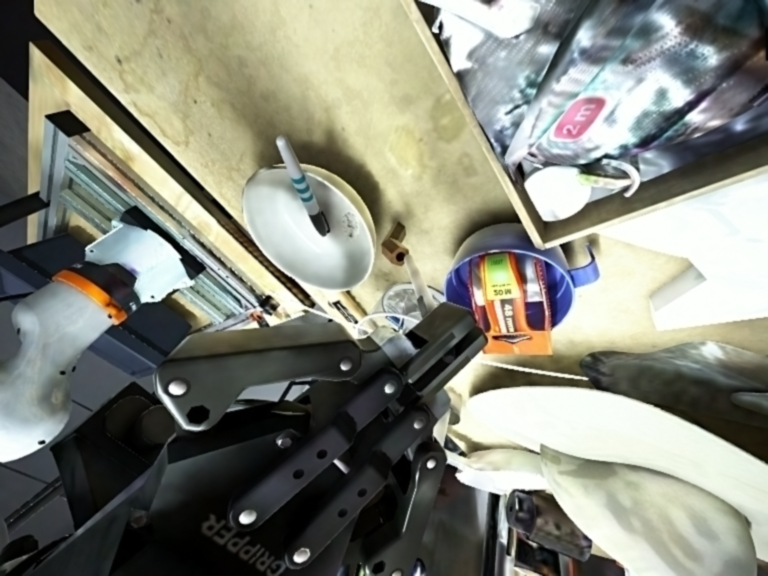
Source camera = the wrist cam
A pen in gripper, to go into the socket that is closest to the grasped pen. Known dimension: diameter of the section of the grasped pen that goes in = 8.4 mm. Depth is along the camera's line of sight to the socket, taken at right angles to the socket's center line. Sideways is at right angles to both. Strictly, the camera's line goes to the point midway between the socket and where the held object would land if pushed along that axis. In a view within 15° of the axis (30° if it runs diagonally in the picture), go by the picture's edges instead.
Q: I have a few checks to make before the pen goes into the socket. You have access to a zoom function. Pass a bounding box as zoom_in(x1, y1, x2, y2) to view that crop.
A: zoom_in(360, 210, 460, 310)
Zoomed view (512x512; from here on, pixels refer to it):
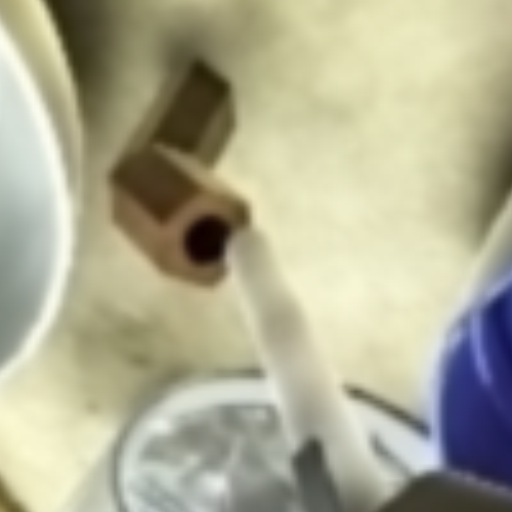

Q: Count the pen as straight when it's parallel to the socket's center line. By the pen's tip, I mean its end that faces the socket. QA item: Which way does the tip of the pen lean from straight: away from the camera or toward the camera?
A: The tip leans 18° away from the camera.

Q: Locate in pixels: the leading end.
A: [249, 251]

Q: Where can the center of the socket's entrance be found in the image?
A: [207, 240]

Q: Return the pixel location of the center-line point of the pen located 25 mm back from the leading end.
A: [268, 296]

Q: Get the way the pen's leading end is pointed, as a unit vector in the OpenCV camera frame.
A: [-0.03, -0.37, 0.93]

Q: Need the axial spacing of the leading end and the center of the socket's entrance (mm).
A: 13.7

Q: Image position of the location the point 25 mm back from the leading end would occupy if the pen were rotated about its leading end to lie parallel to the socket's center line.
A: [317, 310]

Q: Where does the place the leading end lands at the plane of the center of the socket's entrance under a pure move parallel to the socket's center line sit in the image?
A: [217, 222]

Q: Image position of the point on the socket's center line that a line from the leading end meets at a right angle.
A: [239, 269]
